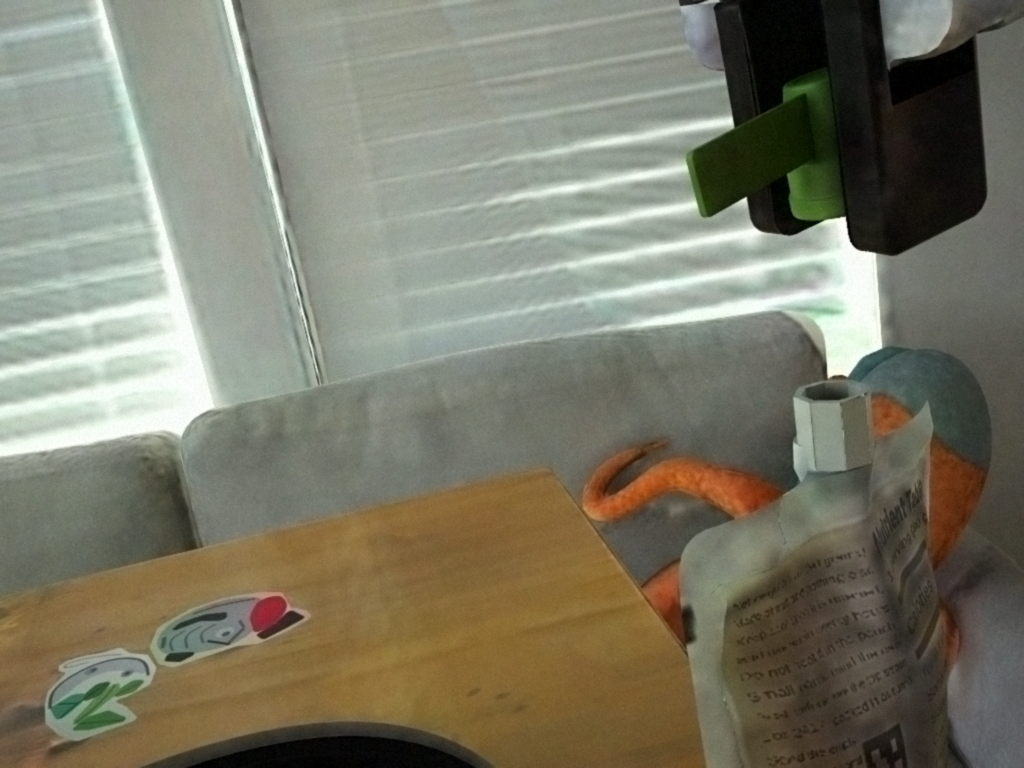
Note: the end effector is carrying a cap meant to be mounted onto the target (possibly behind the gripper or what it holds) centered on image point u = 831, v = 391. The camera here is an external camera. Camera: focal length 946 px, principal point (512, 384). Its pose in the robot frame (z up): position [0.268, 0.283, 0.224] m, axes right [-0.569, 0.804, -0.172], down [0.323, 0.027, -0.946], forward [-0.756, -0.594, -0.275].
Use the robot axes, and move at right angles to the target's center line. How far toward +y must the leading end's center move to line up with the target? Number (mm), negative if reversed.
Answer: -5.8
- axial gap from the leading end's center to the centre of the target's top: 31.5 mm

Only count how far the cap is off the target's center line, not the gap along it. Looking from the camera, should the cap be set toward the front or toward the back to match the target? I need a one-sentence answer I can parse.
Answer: It should be set toward the back.
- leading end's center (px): (852, 200)

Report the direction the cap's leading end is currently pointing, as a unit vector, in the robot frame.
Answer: [-0.13, 0.09, -0.99]
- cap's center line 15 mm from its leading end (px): (832, 105)
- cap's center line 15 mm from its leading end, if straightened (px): (845, 101)

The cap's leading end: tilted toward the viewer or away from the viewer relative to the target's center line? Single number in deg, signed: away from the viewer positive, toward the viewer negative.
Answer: 6

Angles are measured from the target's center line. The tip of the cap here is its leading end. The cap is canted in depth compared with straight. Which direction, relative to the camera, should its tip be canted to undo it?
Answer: Toward the camera
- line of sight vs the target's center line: 71°
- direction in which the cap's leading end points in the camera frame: [0.32, 0.89, 0.32]
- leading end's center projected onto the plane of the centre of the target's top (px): (866, 392)

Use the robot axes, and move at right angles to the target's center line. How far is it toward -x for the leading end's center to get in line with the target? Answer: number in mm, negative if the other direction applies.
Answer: 0.2
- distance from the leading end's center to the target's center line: 5.8 mm
